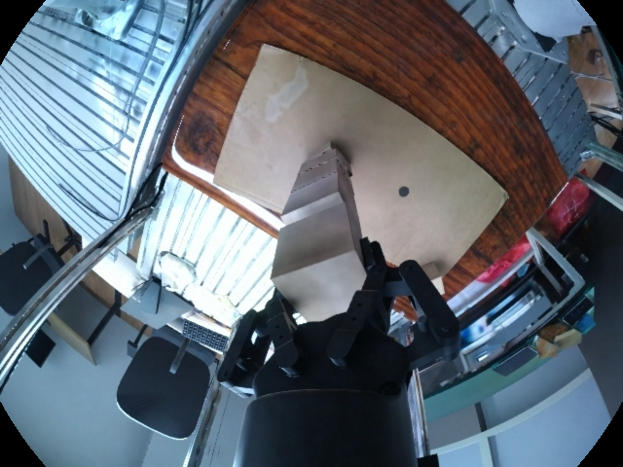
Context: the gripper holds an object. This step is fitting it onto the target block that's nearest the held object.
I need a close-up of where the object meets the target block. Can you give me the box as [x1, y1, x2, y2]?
[250, 160, 430, 340]
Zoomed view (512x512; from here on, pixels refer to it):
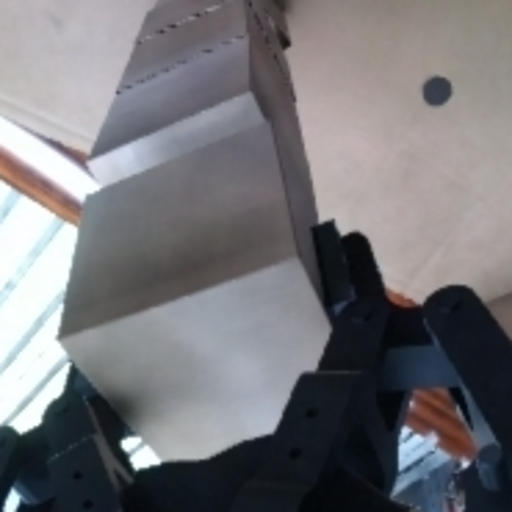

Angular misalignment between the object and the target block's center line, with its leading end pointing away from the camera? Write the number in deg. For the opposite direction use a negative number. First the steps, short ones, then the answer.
Leading end at [217, 234]
50 mm back along its center line: [224, 355]
If it were straight, that would be at [211, 345]
The difference has a component of 10.5 px away from the camera
At about 2.94 px/mm, that's 10.5 / 2.94 = 3.6 mm
Its back end leans asin(3.6 / 50) = 4° that way, so its leading end points toward the camera
Answer: -4

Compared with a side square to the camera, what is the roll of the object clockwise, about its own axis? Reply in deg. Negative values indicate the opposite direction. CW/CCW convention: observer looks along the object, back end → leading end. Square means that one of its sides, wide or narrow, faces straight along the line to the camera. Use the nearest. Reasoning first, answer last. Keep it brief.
Across its leading end, its midline runs from [131, 265] to [308, 199]
Square to the camera, that would run from [121, 240] to [313, 227]
So it's rolled about 21° counterclockwise
Answer: -21

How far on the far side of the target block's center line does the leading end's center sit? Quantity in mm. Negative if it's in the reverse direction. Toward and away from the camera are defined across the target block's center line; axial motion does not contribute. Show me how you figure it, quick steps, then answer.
Leading end at [217, 234], target block at [207, 203]
Gap along the axis ≈ 18.0 mm
Pushed straight on, it lands at [218, 203]
Its miss has a component of 0.7 px toward the camera
Scale that way ≈ 2.63 px/mm
Offset = 0.7 / 2.63 = 0.3 mm
Answer: -0.3

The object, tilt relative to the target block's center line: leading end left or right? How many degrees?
left, 4°

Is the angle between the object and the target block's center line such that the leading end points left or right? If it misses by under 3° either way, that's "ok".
left

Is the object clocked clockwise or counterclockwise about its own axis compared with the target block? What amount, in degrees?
clockwise, 1°

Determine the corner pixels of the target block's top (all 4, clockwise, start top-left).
[83, 162], [252, 88], [324, 243], [169, 299]

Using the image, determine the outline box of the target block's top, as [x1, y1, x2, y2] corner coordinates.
[83, 88, 324, 299]

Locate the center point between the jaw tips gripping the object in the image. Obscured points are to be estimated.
[223, 292]

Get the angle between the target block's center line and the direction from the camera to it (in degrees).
31°

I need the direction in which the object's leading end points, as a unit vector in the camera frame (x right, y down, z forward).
[0.01, -0.58, 0.81]
